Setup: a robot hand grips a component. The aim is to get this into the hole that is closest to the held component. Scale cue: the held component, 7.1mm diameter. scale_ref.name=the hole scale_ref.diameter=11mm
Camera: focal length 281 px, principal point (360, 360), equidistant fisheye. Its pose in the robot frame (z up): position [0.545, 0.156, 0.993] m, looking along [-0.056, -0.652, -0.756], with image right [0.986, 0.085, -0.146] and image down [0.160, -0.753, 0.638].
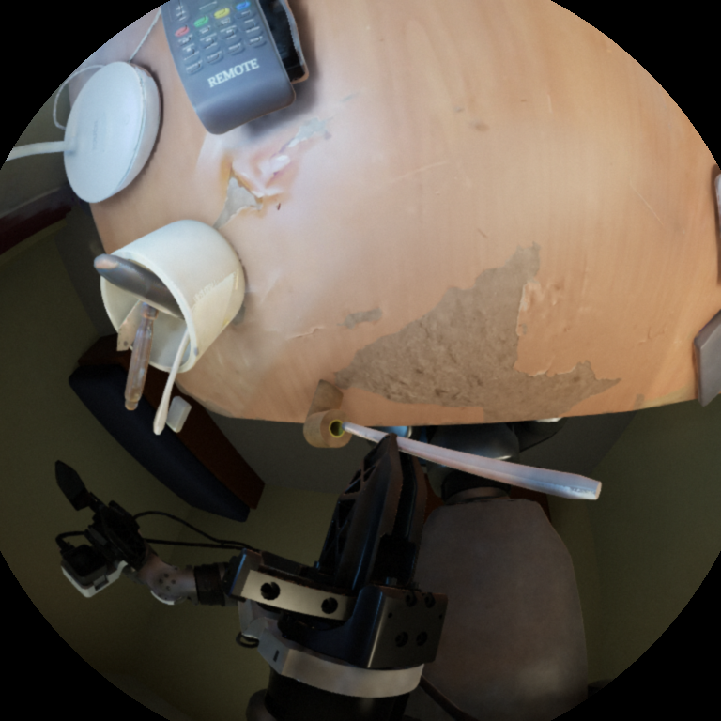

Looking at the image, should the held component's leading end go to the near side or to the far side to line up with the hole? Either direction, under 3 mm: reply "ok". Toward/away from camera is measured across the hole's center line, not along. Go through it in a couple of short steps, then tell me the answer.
Leading end at (345, 426), hole at (337, 428)
Gap along the axis ≈ 2.6 mm
Pushed straight in, it lands at (344, 426)
Its miss has a component of 7.2 px to the far side
Scale that way ≈ 1.15 px/mm
Offset = 7.2 / 1.15 = 6.3 mm
So: Near side
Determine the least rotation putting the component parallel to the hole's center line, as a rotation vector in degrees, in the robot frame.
[-11, 10, -4]
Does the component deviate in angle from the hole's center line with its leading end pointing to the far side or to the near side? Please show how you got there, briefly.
Leading end at (345, 426)
50 mm back along its center line: (378, 436)
If it were straight, that would be at (390, 420)
The difference has a component of 12.7 px to the near side
At about 1.3 px/mm, that's 12.7 / 1.3 = 9.8 mm
Its rear end leans asin(9.8 / 50) = 11° that way, so its leading end points to the far side
So: Far side
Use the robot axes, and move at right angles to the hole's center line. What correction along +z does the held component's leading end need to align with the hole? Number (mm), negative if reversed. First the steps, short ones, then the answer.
Move toward the bottom of the picture ≈ 1.1 mm, along [0.28, -0.57, 0.77]
Move to the far side ≈ -6.2 mm, along [0.77, -0.34, -0.53]
z: 1.1 × 0.77 + -6.2 × -0.53 = 4.1 mm
So: 4.1
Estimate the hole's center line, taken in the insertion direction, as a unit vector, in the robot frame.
[-0.57, -0.75, -0.35]
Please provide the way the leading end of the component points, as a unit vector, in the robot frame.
[-0.45, -0.69, -0.57]
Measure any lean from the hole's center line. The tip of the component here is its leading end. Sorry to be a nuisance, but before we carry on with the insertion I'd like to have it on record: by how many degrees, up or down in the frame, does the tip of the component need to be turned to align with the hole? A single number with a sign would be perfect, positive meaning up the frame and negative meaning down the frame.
-10°
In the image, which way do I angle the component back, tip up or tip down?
Tip down
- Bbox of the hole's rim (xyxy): [330, 421, 343, 435]
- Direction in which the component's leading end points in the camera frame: [-0.42, 0.09, 0.90]
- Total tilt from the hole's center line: 15 degrees
